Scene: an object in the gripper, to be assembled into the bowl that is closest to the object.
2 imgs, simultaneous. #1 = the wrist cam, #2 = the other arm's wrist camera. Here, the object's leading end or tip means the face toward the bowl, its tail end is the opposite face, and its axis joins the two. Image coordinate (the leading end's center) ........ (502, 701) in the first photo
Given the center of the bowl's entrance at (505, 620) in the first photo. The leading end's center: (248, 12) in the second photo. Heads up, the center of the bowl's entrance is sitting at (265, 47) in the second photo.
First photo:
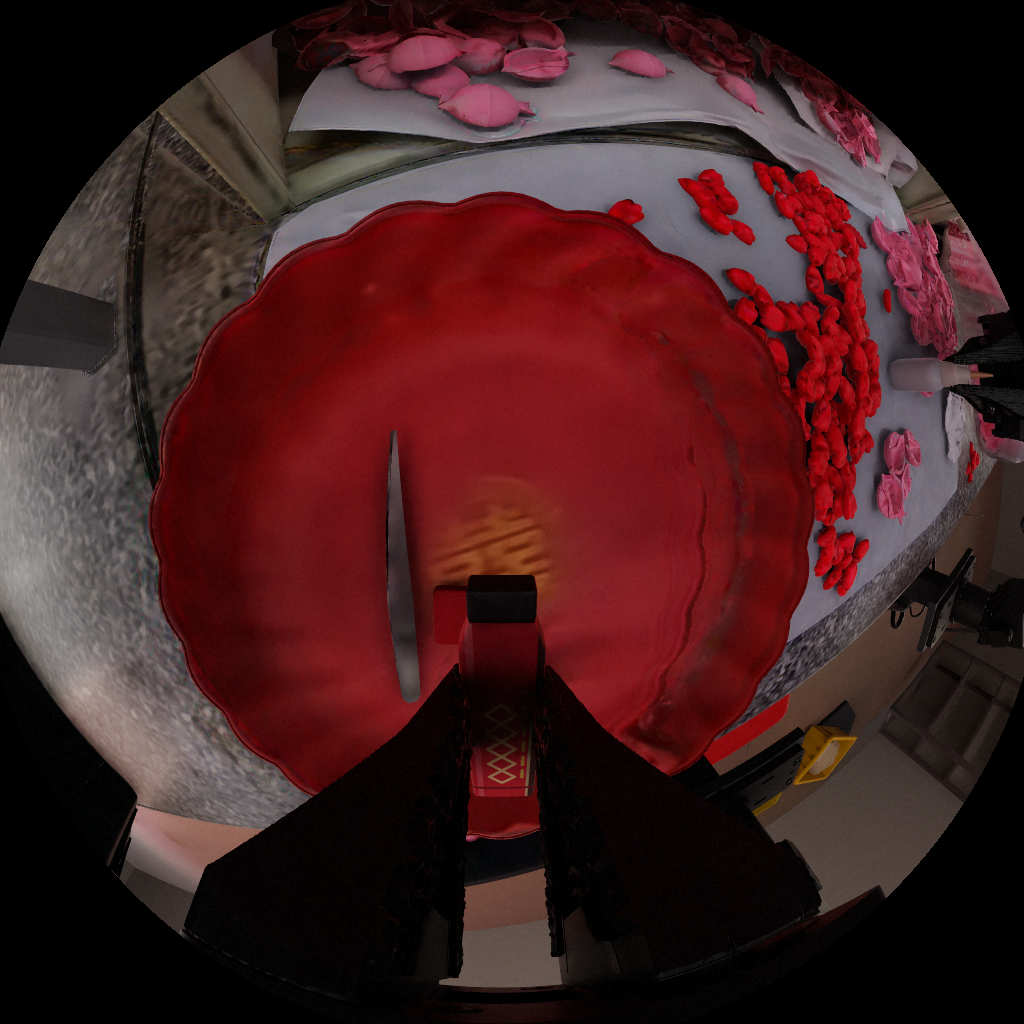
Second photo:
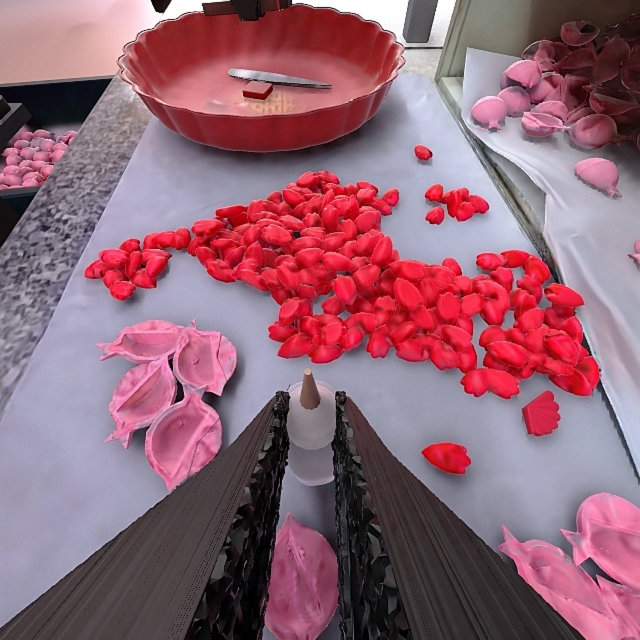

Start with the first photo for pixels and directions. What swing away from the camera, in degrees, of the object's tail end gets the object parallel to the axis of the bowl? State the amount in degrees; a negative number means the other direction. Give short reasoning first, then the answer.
If it were straight, the object would be seen about 41° from end-on
It's seen about 47° from end-on
Its tail end leans 47 - 41 = 6° further from the camera, so its leading end points nearer to the camera
=> -6
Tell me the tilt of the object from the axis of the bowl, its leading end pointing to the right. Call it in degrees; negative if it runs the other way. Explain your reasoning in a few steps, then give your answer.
Leading end at (502, 701)
10 mm back along its center line: (502, 730)
If it were straight, that would be at (506, 727)
The difference has a component of 4.8 px to the left
At about 4.25 px/mm, that's 4.8 / 4.25 = 1.1 mm
Its tail end leans asin(1.1 / 10) = 6° that way, so its leading end points to the right
=> 6
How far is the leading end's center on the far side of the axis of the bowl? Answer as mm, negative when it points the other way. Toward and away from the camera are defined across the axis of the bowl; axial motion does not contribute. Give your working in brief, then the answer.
The first photo: leading end at (502, 701), bowl at (505, 620)
The second photo: leading end at (248, 12), bowl at (265, 47)
Let g be the gap along the axis, d the offset away from the first photo's camera, and s the offset to the right in the first photo
s ≈ -5.0 mm
In the first photo it looks 20.7 mm out along the axis: 0.48 g + 0.88 d + 0.04 s = 20.7
In the second photo it looks 22.9 mm out along the axis: 0.96 g + 0.07 d - 0.28 s = 22.9
Solving: g = 21.5 mm, d = 12.0 mm
=> 12.0
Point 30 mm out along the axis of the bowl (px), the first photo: (520, 682)
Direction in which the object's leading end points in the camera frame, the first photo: [-0.02, -0.30, 0.95]
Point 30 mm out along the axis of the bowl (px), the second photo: (259, 0)
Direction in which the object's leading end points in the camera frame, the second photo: [0.08, 0.61, 0.78]
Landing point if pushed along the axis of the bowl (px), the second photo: (253, 44)
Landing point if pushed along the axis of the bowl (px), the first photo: (495, 656)
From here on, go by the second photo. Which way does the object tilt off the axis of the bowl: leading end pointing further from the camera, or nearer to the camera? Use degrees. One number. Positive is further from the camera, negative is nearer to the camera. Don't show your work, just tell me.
-8
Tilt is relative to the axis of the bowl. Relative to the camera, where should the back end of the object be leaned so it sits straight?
Toward the camera
